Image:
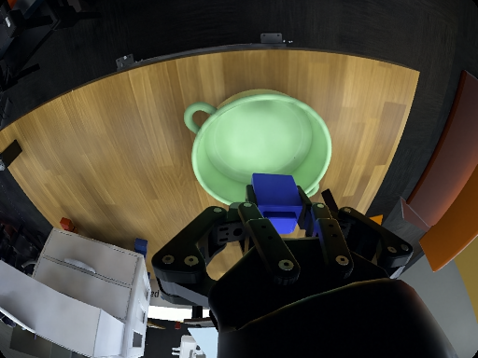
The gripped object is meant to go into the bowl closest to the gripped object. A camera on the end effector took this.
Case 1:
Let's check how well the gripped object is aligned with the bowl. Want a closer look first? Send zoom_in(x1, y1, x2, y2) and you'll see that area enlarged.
zoom_in(120, 30, 410, 320)
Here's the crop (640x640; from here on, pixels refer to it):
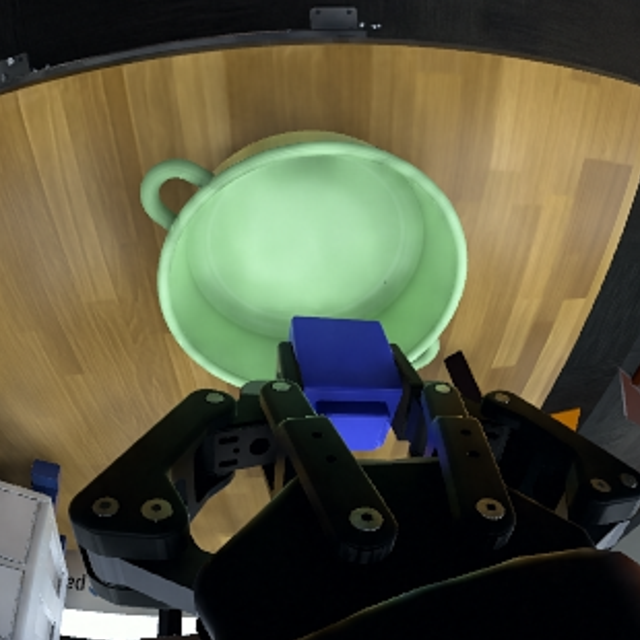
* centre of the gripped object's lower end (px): [330, 348]
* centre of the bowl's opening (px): [318, 297]
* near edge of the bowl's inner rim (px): [285, 159]
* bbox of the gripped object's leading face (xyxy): [281, 313, 381, 378]
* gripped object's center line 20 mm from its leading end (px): [337, 382]
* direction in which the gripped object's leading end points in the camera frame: [-0.03, -0.60, 0.80]
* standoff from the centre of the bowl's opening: 43 mm
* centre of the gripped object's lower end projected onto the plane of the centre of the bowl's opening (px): [316, 285]
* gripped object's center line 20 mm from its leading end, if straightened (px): [337, 385]
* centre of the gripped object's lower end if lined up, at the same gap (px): [331, 360]

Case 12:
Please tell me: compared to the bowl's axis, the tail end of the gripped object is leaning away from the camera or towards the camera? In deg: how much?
towards, 5°

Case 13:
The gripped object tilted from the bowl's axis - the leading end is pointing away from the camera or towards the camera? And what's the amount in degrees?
away, 5°

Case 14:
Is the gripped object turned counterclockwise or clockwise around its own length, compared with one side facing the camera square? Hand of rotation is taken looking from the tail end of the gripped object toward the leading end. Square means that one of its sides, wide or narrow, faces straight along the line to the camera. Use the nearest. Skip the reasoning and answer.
clockwise

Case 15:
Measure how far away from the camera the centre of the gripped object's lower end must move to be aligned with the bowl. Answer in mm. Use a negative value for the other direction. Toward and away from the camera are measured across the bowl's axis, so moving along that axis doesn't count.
8

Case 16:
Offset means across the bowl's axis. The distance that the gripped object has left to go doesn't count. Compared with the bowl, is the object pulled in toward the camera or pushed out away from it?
Pulled in
